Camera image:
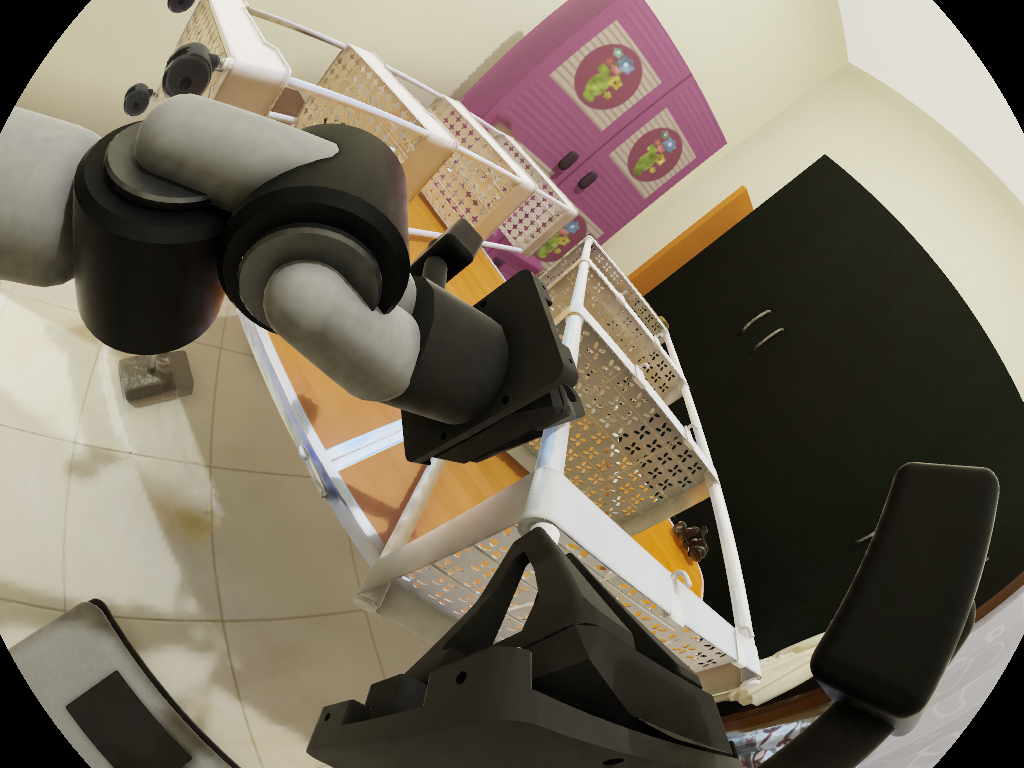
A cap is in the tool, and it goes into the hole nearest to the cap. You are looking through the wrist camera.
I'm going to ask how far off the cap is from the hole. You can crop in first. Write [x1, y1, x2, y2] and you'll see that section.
[490, 490, 590, 590]
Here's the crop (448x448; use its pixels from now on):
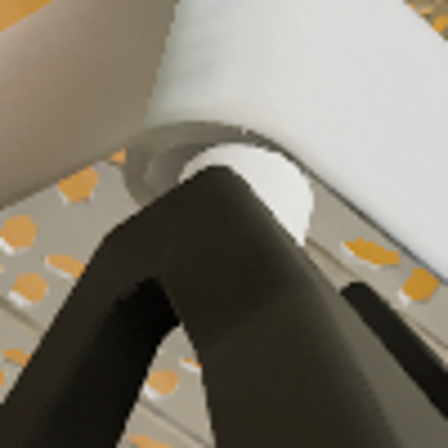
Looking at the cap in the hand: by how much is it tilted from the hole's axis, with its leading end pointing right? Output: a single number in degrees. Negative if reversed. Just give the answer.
3.1
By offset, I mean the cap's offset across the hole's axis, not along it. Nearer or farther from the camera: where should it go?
farther
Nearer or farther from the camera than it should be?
nearer
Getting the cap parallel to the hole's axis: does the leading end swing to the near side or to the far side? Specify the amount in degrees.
0.0°
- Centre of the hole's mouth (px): (213, 187)
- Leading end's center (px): (248, 184)
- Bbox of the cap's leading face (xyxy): [182, 141, 314, 226]
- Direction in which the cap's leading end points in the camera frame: [0.26, -0.48, 0.84]
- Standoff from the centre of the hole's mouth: 2.2 mm
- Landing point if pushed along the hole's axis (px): (251, 167)
